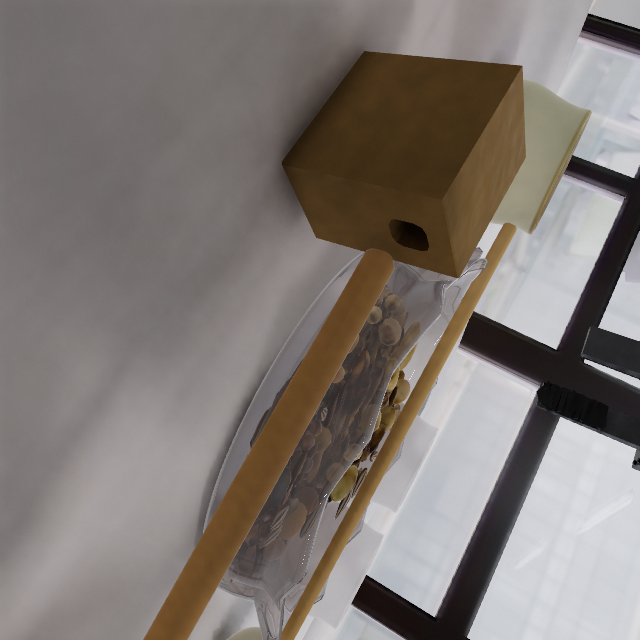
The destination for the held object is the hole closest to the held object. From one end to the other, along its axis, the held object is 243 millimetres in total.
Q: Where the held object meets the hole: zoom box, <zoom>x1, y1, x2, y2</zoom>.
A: <zoom>290, 160, 470, 340</zoom>
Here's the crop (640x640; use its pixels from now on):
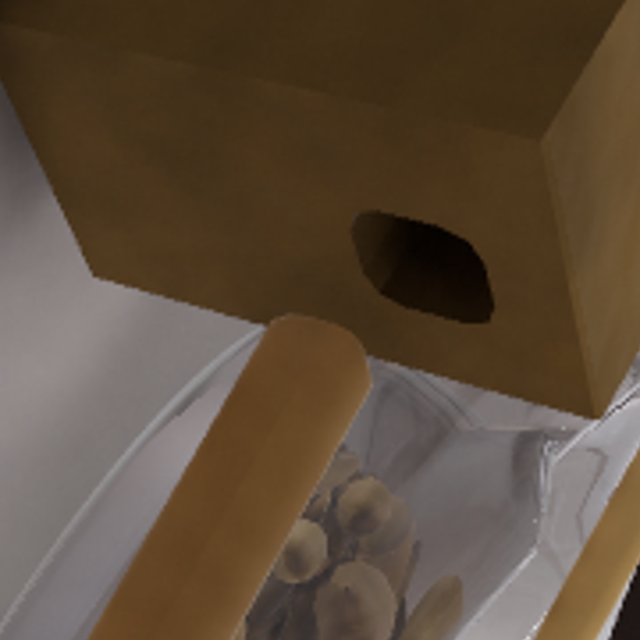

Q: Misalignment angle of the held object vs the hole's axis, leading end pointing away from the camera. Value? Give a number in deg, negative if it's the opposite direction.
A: -1.7

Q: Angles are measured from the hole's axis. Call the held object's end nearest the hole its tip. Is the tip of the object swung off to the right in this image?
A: No.

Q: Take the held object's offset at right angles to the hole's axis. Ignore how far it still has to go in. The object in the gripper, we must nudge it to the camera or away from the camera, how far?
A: Away from the camera, 2 mm.

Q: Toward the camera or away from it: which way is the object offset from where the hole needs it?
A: Toward

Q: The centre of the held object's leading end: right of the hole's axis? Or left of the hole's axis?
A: Left

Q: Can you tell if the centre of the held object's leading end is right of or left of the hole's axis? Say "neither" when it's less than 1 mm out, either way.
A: Left

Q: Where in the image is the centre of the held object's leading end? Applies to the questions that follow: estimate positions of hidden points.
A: [327, 343]

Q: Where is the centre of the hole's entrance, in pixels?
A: [422, 268]

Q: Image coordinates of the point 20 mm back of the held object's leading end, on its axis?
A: [185, 595]

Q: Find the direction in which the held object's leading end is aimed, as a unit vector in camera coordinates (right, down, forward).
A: [0.48, -0.82, 0.31]

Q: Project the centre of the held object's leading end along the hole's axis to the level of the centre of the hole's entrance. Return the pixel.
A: [395, 235]

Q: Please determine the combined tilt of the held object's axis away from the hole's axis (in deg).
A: 2.7 deg
